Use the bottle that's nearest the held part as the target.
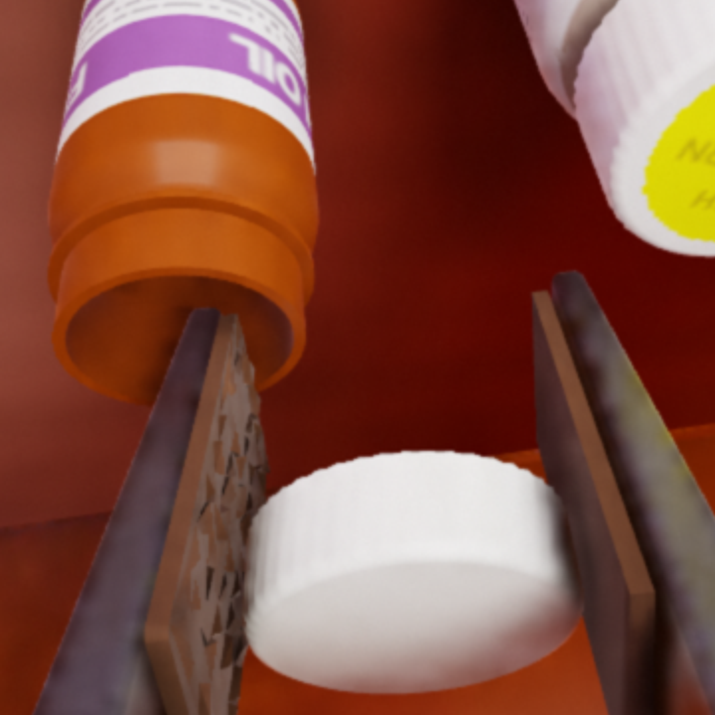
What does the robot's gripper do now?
Tilt the held part's tail end 4° right and 4° away from the camera, pivoting on its leading end. Move the held part 26 mm left and 6 mm towards the camera. Then push it straight on.
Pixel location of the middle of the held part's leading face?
(408, 538)
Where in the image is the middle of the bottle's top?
(182, 344)
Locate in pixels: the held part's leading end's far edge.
(398, 607)
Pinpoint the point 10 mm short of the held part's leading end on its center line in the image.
(414, 626)
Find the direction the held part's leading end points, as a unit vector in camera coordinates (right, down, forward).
[-0.06, -0.68, 0.73]
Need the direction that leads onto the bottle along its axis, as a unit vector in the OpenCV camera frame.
[-0.12, -0.74, 0.67]
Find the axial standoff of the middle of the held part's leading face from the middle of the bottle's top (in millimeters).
25 mm
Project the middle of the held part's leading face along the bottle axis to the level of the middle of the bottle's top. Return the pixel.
(383, 355)
